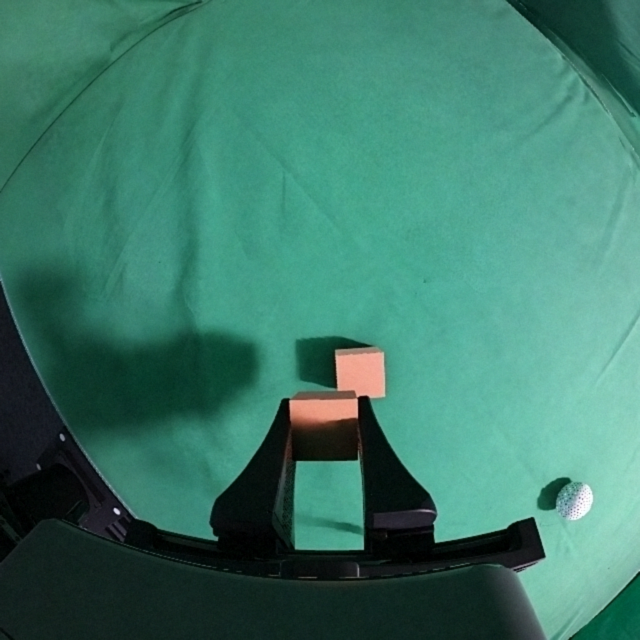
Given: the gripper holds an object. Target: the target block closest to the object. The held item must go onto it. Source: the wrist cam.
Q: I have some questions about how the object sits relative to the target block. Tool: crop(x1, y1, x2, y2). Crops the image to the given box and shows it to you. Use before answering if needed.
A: crop(210, 280, 420, 490)
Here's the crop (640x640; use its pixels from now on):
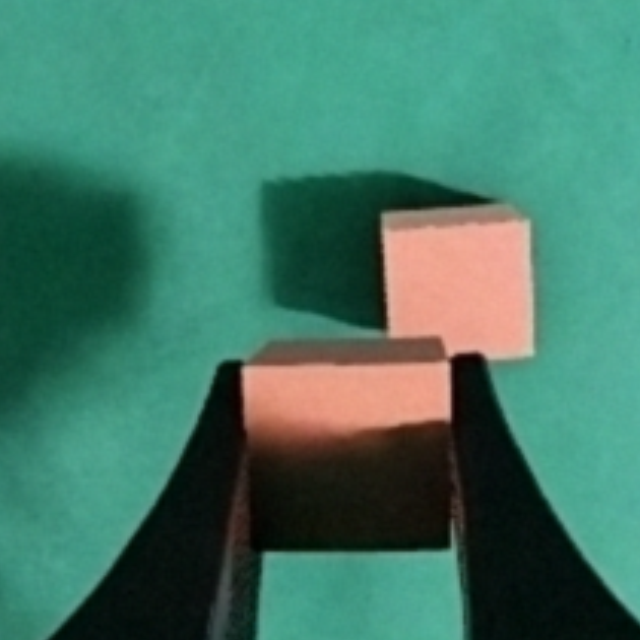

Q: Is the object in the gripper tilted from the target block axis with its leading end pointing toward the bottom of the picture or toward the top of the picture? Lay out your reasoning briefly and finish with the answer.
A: Leading end at (357, 419)
20 mm back along its center line: (350, 445)
If it were straight, that would be at (354, 461)
The difference has a component of 14.9 px toward the top of the picture
At about 5.77 px/mm, that's 14.9 / 5.77 = 2.6 mm
Its tail end leans asin(2.6 / 20) = 7° that way, so its leading end points toward the bottom of the picture
So: Down

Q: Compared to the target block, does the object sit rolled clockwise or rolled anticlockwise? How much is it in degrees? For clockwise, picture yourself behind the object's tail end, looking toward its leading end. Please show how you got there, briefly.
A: Across its leading end, its midline runs from (271, 419) to (443, 417)
Matched to the target block, that would run from (271, 422) to (443, 414)
So it's rolled about 2° clockwise
So: Clockwise, 2 deg

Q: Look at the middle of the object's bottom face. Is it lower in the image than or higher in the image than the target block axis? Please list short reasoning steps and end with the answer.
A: Leading end at (357, 419), target block at (459, 295)
Gap along the axis ≈ 33.1 mm
Pushed straight on, it lands at (360, 366)
Its miss has a component of 71.7 px toward the bottom of the picture
Scale that way ≈ 4.58 px/mm
Offset = 71.7 / 4.58 = 15.7 mm
So: Lower
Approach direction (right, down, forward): [0.04, -0.03, 1.00]
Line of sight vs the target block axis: 13 deg
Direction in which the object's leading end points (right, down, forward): [0.07, 0.09, 0.99]
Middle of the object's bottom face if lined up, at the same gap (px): (476, 335)
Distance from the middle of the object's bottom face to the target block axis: 26.0 mm
